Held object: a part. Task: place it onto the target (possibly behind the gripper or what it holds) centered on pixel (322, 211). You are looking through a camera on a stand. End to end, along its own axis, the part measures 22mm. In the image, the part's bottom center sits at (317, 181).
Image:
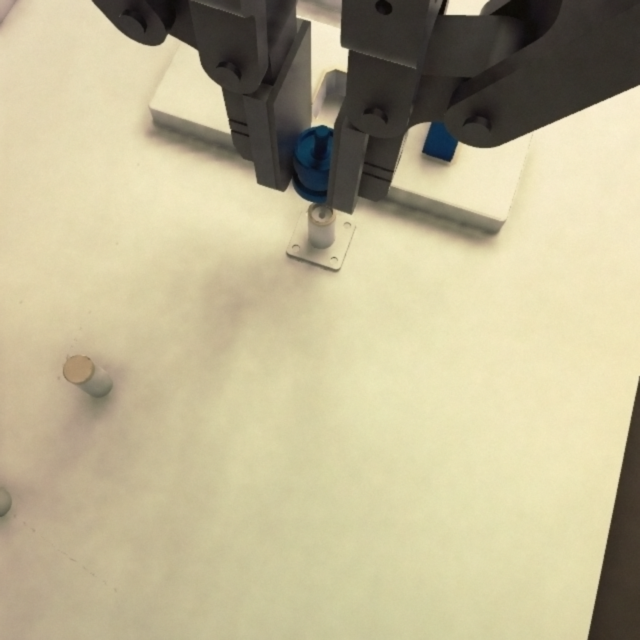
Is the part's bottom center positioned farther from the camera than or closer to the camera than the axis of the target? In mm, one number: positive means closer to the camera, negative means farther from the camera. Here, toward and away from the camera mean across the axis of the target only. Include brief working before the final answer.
Bottom at (317, 181), target at (322, 211)
Gap along the axis ≈ 9.5 mm
Pushed straight on, it lands at (317, 199)
Its miss has a component of 12.4 px farther from the camera
Scale that way ≈ 3.16 px/mm
Offset = 12.4 / 3.16 = 3.9 mm
Answer: -3.9
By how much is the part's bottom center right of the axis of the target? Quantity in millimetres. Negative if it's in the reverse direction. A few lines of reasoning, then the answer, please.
Bottom at (317, 181), target at (322, 211)
Gap along the axis ≈ 9.5 mm
Pushed straight on, it lands at (317, 199)
Its miss has a component of 5.7 px left
Scale that way ≈ 3.56 px/mm
Offset = 5.7 / 3.56 = 1.6 mm
Answer: -1.6
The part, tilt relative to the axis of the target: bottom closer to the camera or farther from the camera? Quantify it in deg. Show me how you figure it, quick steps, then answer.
If it were straight, the part would be seen about 31° from end-on
It's seen about 32° from end-on
Its top leans 32 - 31 = 1° farther from the camera, so its bottom points closer to the camera
Answer: 1° closer
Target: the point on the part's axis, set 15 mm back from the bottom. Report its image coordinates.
(320, 148)
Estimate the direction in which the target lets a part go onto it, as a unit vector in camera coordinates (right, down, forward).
[-0.02, 0.32, 0.95]
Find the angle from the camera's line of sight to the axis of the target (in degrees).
28
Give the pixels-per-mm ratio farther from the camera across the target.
3.2
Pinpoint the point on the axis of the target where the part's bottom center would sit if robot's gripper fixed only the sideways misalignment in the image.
(323, 194)
